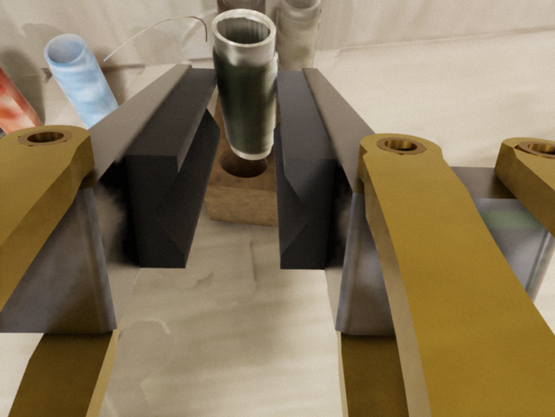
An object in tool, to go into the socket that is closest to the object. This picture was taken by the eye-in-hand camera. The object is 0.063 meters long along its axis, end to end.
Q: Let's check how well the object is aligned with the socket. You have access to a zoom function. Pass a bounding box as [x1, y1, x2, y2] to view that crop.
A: [110, 0, 370, 260]
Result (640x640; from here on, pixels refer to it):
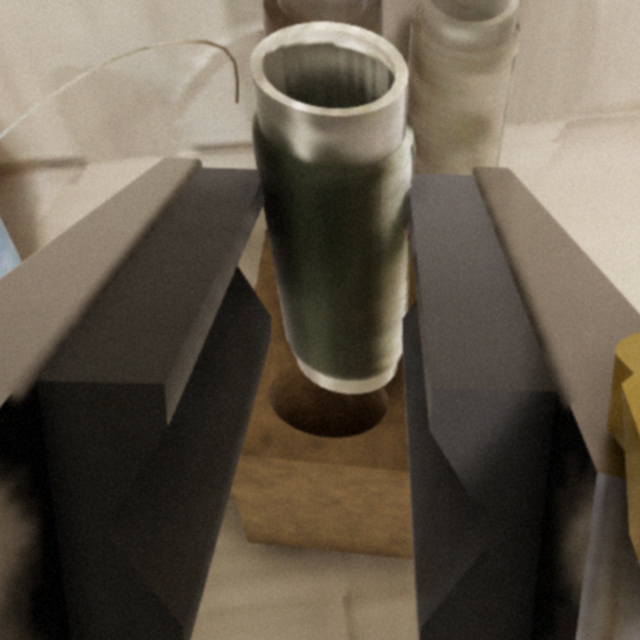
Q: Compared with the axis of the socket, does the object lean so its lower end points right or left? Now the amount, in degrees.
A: Right, 1°
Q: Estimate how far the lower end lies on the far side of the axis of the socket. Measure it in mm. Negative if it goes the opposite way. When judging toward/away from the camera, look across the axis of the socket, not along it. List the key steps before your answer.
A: Lower end at [347, 358], socket at [328, 397]
Gap along the axis ≈ 4.2 mm
Pushed straight in, it lands at [347, 372]
Its miss has a component of 23.4 px to the far side
Scale that way ≈ 5.71 px/mm
Offset = 23.4 / 5.71 = 4.1 mm
So: 4.1
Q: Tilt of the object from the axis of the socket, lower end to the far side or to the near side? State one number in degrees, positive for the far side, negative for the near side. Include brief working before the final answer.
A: If it were straight, the object would be seen about 32° from end-on
It's seen about 26° from end-on
Its upper end leans 32 - 26 = 6° to the near side, so its lower end points to the far side
So: 6
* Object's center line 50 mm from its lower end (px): [333, 151]
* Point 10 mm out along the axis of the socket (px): [325, 362]
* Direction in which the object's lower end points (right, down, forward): [-0.03, 0.30, 0.95]
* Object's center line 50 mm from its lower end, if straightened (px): [336, 112]
